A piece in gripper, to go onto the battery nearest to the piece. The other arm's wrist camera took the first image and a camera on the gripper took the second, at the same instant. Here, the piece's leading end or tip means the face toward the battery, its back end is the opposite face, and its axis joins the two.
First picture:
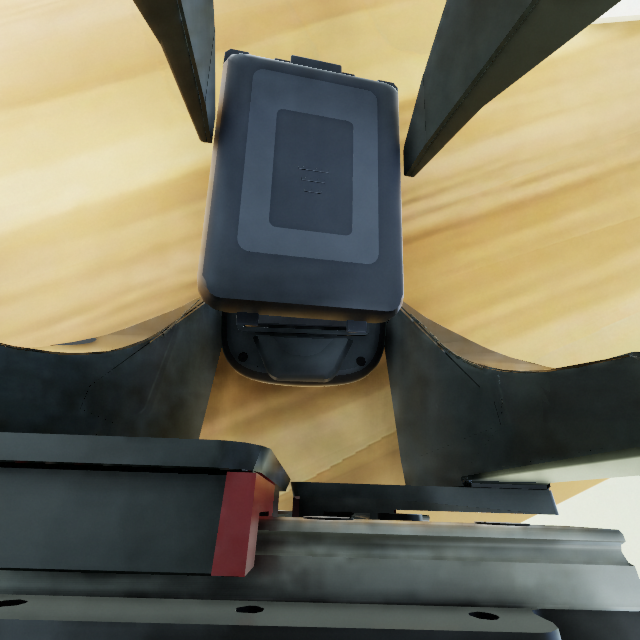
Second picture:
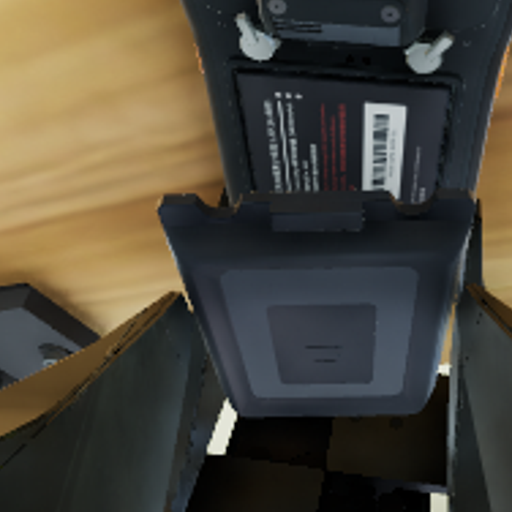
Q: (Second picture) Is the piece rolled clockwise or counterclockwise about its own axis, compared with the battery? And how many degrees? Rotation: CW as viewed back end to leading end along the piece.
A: 0°
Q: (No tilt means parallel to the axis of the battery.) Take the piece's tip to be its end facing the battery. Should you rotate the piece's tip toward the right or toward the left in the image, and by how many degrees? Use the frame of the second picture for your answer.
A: Toward the right, 8°
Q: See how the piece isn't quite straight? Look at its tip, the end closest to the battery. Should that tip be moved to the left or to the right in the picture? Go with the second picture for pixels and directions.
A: Right
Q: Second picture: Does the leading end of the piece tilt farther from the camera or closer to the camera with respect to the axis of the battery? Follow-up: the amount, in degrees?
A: Farther, 1°
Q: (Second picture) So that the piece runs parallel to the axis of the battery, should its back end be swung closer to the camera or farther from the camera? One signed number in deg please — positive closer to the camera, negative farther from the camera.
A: -1
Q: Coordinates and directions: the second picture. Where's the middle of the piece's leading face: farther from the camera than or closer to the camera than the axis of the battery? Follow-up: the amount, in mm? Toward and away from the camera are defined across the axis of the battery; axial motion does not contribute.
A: 0 mm
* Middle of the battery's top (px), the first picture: (307, 243)
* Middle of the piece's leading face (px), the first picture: (309, 188)
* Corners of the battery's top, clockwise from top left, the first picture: (256, 166), (365, 173), (364, 329), (242, 324)
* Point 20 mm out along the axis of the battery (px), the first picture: (307, 220)
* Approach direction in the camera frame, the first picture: [-0.04, 0.22, 0.98]
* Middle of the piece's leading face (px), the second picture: (324, 315)
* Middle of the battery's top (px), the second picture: (343, 190)
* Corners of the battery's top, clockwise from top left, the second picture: (234, 73), (454, 92), (423, 275), (266, 259)
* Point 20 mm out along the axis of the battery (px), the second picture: (333, 250)
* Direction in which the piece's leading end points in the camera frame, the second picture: [-0.01, -0.83, 0.55]
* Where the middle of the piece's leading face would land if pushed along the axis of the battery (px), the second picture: (345, 191)
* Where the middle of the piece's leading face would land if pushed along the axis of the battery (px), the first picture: (308, 244)
